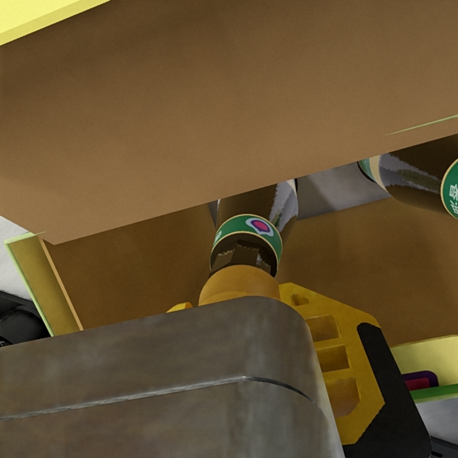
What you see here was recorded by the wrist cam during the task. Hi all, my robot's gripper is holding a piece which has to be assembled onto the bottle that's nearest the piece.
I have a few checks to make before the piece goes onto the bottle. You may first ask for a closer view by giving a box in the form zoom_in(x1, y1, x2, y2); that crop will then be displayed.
zoom_in(180, 180, 340, 340)
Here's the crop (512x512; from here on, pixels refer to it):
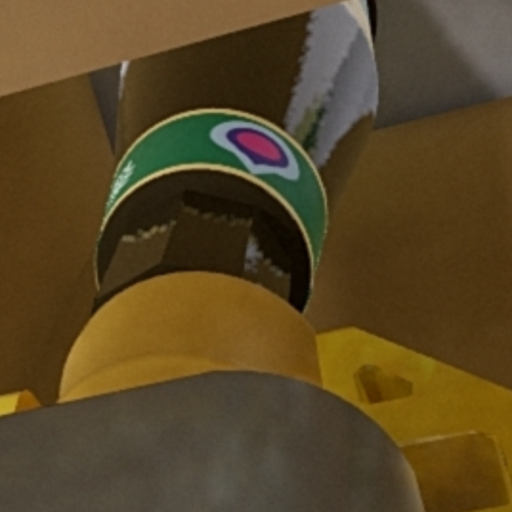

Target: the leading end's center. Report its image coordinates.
[200, 398]

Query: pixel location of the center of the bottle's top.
[180, 360]

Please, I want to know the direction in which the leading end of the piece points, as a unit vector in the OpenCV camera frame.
[0.12, -0.29, 0.95]

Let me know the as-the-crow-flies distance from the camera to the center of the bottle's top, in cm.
17.6 cm

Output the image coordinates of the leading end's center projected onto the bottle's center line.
[165, 417]

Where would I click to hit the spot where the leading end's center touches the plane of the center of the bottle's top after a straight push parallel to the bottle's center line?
[212, 342]

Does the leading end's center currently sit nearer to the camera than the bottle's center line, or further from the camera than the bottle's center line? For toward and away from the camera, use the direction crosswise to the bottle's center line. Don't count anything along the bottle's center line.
Nearer

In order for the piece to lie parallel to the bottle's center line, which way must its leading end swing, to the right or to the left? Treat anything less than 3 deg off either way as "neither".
neither

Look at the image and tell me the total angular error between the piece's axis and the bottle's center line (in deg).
1
